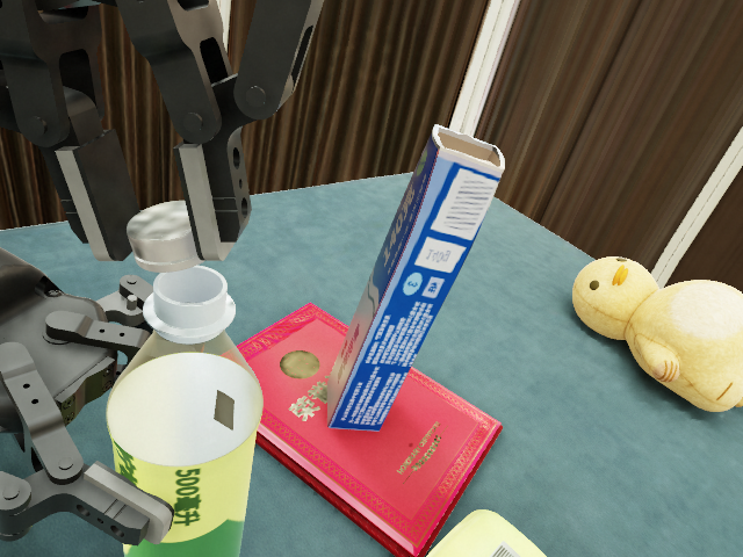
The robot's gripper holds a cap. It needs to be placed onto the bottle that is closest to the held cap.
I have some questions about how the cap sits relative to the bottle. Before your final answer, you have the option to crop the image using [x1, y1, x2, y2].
[70, 160, 260, 350]
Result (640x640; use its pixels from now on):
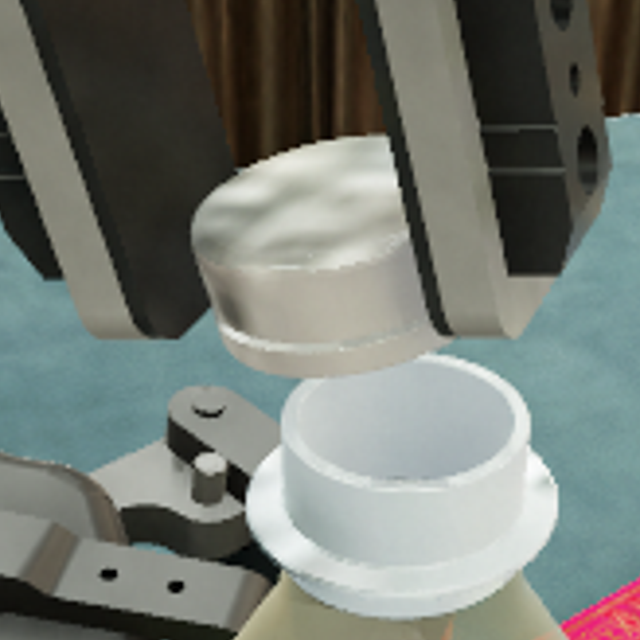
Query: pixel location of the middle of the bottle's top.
(408, 415)
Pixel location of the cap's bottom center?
(366, 301)
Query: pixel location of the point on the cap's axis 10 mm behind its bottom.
(339, 215)
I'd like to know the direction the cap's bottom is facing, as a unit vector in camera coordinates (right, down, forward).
[0.05, 0.81, 0.58]
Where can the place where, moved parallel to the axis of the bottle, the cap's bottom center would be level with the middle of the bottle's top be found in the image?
(365, 400)
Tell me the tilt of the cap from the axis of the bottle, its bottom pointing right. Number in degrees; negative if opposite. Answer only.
15
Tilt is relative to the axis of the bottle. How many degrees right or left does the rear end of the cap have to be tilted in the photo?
15° right.
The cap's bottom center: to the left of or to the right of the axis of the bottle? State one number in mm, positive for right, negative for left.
-4.3
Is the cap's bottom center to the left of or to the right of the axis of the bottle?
left
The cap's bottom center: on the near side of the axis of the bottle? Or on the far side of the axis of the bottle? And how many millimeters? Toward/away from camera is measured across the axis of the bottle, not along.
far side, 2.5 mm
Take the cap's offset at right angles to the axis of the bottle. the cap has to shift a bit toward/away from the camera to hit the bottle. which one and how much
toward, 2.5 mm
